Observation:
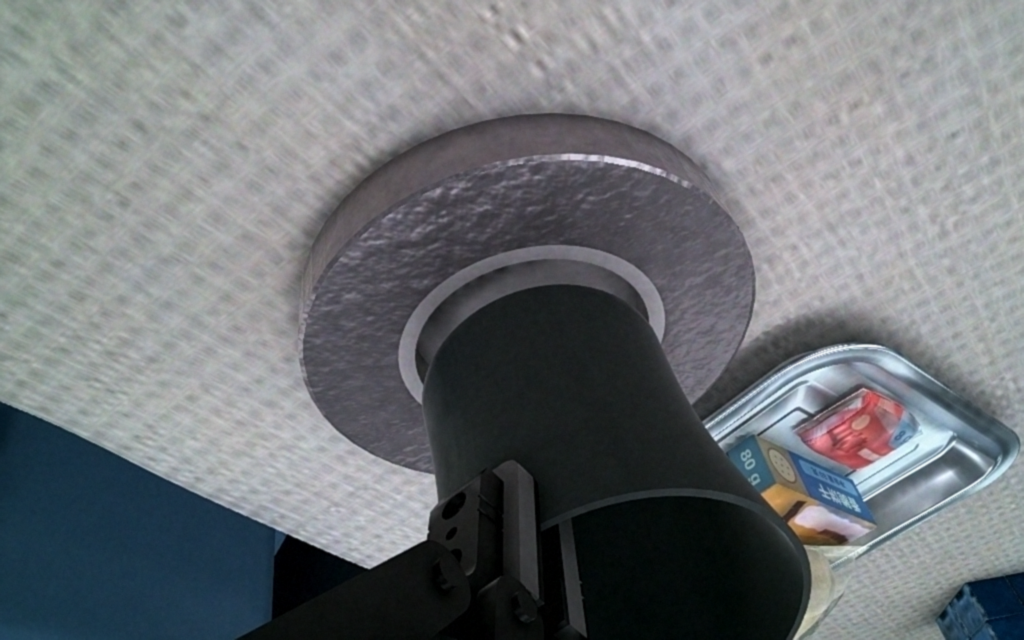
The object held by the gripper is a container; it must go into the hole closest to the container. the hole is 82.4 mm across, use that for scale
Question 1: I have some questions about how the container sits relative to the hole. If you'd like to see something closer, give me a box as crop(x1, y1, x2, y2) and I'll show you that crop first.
crop(270, 100, 810, 640)
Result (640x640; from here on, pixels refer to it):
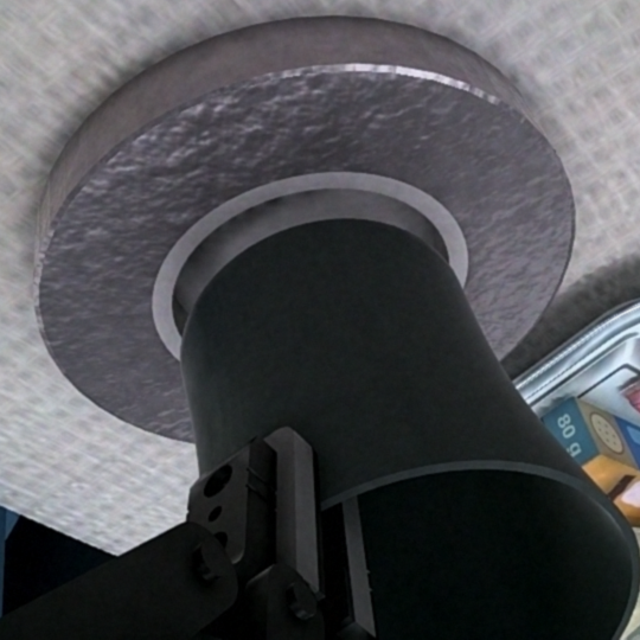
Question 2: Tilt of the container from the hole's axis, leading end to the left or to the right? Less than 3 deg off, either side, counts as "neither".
Left
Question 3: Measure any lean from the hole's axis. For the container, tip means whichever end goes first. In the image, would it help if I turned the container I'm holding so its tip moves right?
Yes
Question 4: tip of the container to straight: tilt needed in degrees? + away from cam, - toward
-13.4°
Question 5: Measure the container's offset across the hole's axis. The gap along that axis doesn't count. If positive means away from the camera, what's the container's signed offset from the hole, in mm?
-1.2 mm
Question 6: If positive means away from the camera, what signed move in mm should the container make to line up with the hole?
+1.2 mm
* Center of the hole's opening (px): (312, 295)
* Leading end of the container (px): (325, 343)
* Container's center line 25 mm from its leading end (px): (346, 399)
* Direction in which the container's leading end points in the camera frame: [-0.19, -0.51, 0.84]
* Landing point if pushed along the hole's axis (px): (312, 292)
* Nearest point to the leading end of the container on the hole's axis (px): (325, 345)
